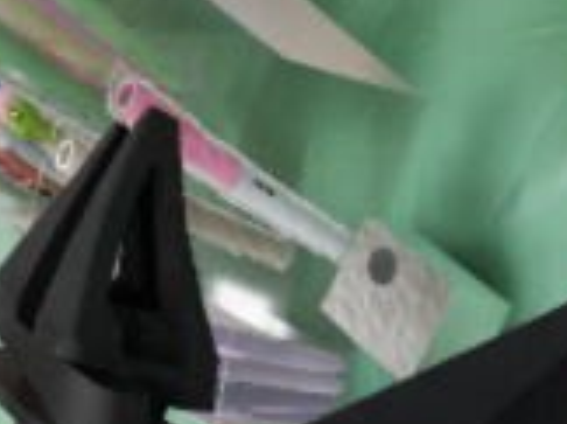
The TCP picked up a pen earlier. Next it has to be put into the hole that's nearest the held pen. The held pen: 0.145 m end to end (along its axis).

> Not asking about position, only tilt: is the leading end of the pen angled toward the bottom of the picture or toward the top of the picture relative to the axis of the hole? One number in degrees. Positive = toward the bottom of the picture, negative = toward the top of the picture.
5
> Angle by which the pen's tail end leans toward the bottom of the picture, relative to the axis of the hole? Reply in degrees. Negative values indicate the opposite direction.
-5
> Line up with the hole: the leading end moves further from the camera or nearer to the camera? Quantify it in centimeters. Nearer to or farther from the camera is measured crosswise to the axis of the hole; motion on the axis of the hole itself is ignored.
0.1 cm nearer
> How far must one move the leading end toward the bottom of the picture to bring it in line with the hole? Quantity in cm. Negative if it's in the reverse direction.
0.2
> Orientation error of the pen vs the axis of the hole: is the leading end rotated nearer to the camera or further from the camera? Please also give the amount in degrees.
2 deg further
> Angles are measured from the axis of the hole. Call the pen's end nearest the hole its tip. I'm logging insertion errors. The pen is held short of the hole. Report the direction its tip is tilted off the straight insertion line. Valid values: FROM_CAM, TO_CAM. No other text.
FROM_CAM
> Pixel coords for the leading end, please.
(342, 246)
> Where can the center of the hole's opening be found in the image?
(382, 266)
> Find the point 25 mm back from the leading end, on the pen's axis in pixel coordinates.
(310, 227)
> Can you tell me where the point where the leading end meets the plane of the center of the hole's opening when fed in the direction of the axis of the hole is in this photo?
(382, 262)
